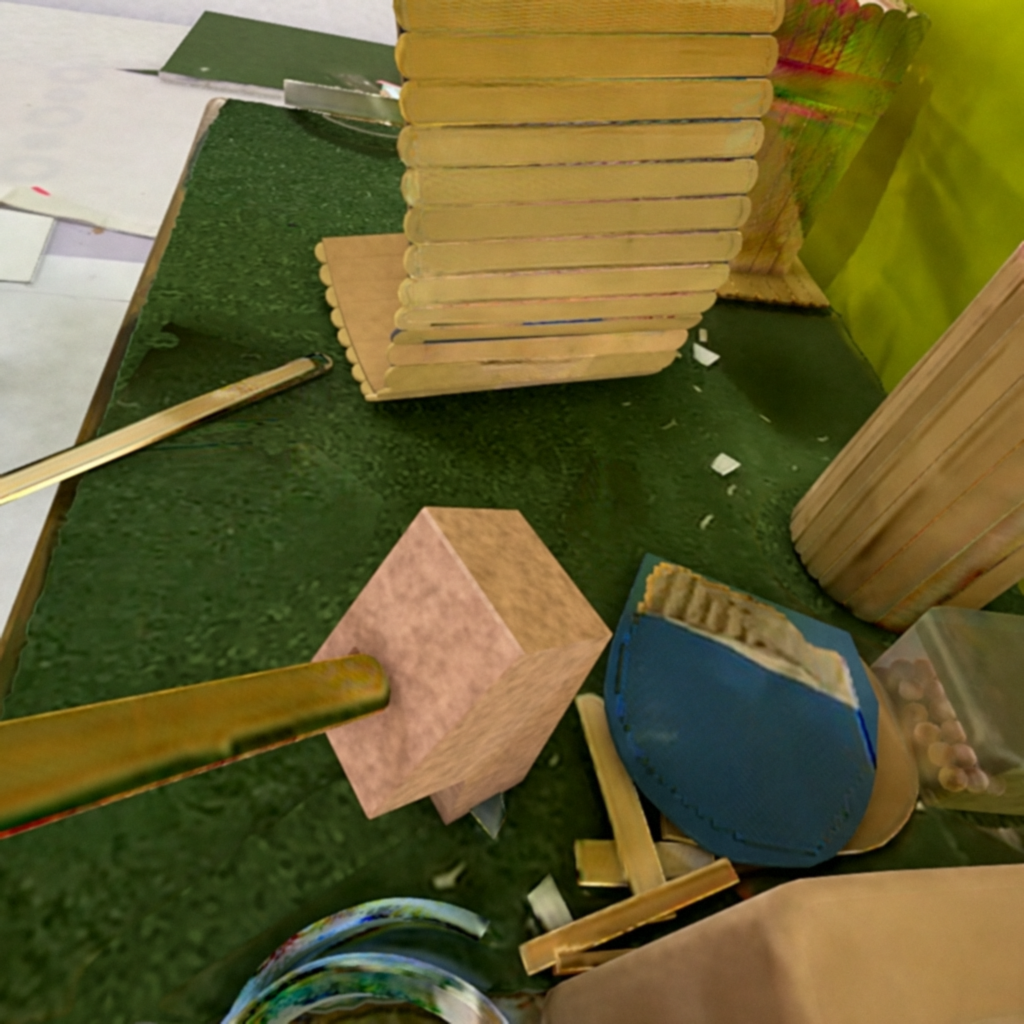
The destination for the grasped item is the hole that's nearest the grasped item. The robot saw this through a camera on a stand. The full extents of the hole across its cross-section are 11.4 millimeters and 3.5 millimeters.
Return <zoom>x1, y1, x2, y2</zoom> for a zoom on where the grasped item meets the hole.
<zoom>120, 510, 500, 890</zoom>
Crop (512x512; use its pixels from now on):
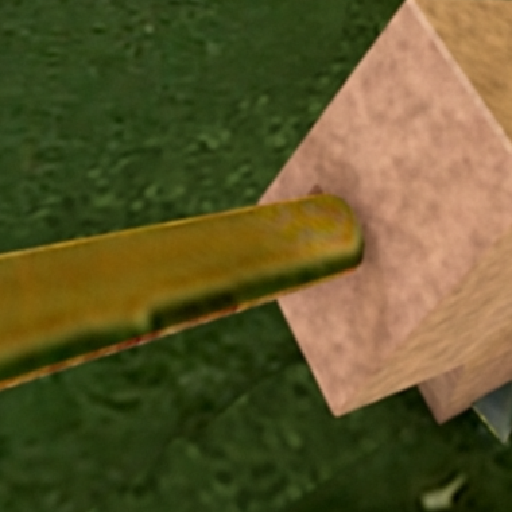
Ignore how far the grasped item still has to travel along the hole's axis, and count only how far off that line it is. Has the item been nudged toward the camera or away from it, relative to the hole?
Toward it
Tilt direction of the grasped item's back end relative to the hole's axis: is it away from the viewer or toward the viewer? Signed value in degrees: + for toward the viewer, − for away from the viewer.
13
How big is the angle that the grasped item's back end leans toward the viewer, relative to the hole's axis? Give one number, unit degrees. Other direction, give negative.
13
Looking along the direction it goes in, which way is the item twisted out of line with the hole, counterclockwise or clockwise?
It's twisted 17° clockwise out of line.
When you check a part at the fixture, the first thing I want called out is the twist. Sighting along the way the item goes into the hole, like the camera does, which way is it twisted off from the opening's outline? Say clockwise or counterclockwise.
clockwise
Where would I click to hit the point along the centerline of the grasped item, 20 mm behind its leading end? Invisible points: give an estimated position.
[240, 258]
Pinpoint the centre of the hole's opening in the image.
[330, 225]
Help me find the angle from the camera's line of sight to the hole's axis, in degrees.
51
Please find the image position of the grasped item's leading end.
[357, 228]
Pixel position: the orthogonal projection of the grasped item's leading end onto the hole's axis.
[313, 228]
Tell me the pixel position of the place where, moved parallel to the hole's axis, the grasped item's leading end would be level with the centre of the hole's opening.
[373, 224]
